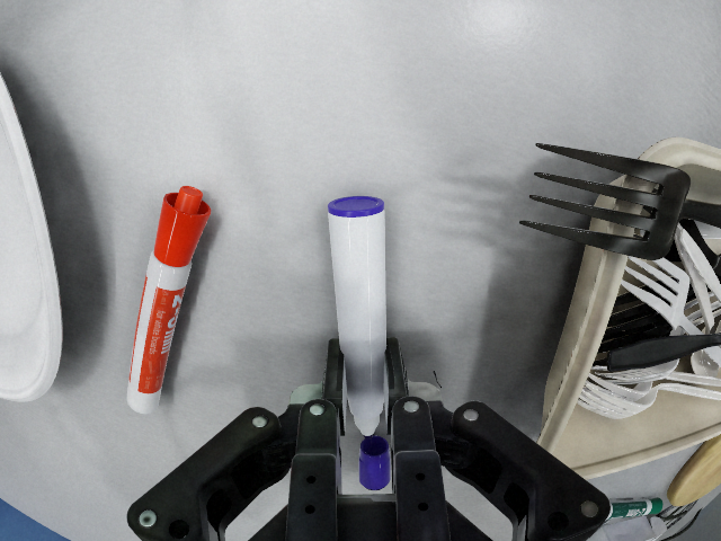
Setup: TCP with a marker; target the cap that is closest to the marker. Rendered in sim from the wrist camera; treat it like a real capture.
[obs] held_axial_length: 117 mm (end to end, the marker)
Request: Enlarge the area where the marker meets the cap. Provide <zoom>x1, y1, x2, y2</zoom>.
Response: <zoom>310, 370, 430, 490</zoom>
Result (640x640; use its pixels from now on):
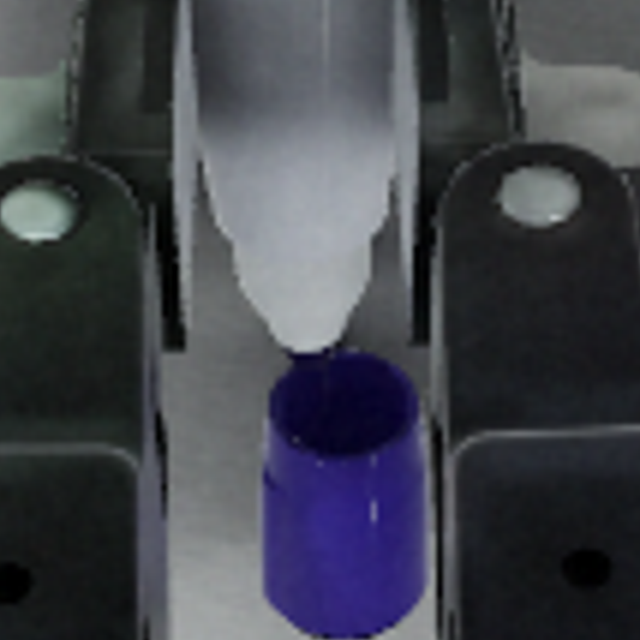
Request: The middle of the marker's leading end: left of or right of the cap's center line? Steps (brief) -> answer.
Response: Leading end at [313, 362], cap at [343, 404]
Gap along the axis ≈ 6.9 mm
Pushed straight in, it lands at [314, 407]
Its miss has a component of 29.1 px left
Scale that way ≈ 10.46 px/mm
Offset = 29.1 / 10.46 = 2.8 mm
So: left
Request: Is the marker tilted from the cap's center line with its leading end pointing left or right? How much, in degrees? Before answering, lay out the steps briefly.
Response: Leading end at [313, 362]
30 mm back along its center line: [302, 143]
If it were straight, that would be at [308, 137]
The difference has a component of 5.5 px left
At about 11.94 px/mm, that's 5.5 / 11.94 = 0.5 mm
Its rear end leans asin(0.5 / 30) = 1° that way, so its leading end points right
So: 1° right
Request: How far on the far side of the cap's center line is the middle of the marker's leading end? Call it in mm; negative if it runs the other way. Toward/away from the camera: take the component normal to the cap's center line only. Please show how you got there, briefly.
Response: Leading end at [313, 362], cap at [343, 404]
Gap along the axis ≈ 6.9 mm
Pushed straight in, it lands at [314, 407]
Its miss has a component of 1.9 px closer to the camera
Scale that way ≈ 7.89 px/mm
Offset = 1.9 / 7.89 = 0.2 mm
So: -0.2
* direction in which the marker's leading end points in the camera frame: [0.05, 0.90, 0.44]
